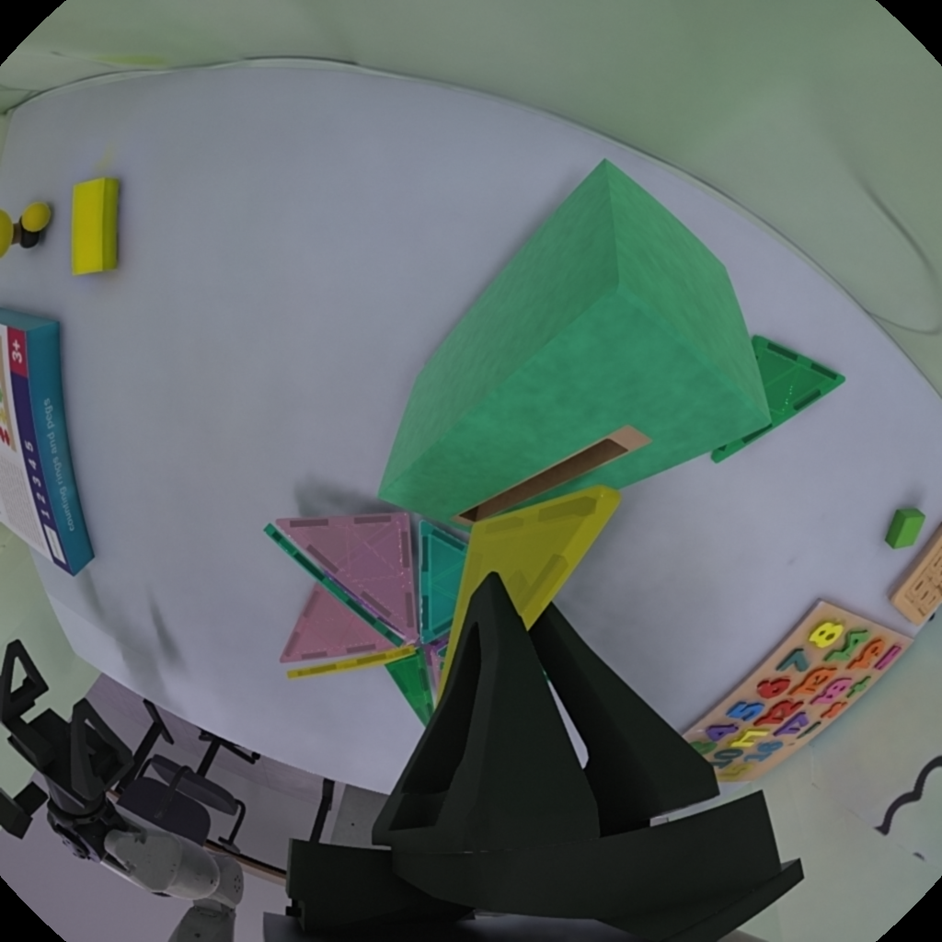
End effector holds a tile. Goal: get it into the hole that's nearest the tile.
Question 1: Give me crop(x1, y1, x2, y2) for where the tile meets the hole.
crop(380, 350, 740, 710)
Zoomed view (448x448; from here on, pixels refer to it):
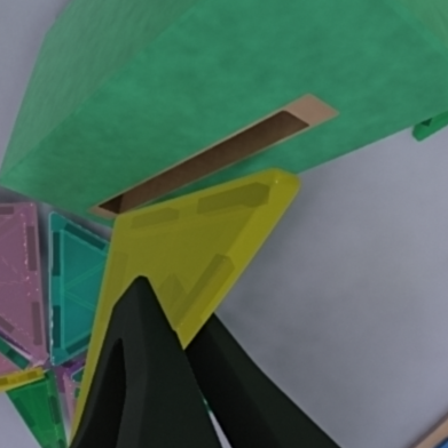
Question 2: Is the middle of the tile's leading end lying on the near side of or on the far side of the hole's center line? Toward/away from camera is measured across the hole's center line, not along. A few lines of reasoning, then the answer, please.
Leading end at (186, 200), hole at (182, 174)
Gap along the axis ≈ 7.1 mm
Pushed straight in, it lands at (190, 171)
Its miss has a component of 4.3 px to the near side
Scale that way ≈ 1.9 px/mm
Offset = 4.3 / 1.9 = 2.3 mm
=> near side
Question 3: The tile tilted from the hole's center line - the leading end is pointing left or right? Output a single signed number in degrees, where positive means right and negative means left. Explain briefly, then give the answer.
Leading end at (186, 200)
20 mm back along its center line: (170, 288)
If it were straight, that would be at (172, 286)
The difference has a component of 1.2 px left
At about 4.72 px/mm, that's 1.2 / 4.72 = 0.3 mm
Its tail end leans asin(0.3 / 20) = 1° that way, so its leading end points right
=> +1
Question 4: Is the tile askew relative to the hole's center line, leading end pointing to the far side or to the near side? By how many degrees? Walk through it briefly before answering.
If it were straight, the tile would be seen about 67° from end-on
It's seen about 76° from end-on
Its tail end leans 76 - 67 = 9° to the far side, so its leading end points to the near side
=> 9 deg to the near side
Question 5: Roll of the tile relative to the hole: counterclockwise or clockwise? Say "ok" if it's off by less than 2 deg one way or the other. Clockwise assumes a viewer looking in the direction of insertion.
counterclockwise
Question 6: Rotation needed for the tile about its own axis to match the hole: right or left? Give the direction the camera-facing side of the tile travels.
right
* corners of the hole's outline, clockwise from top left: (97, 206), (284, 109), (310, 125), (118, 214)
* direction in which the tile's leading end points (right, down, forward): [0.20, -0.93, 0.31]
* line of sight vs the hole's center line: 64 deg
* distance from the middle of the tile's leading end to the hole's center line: 2.9 mm
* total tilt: 9 deg
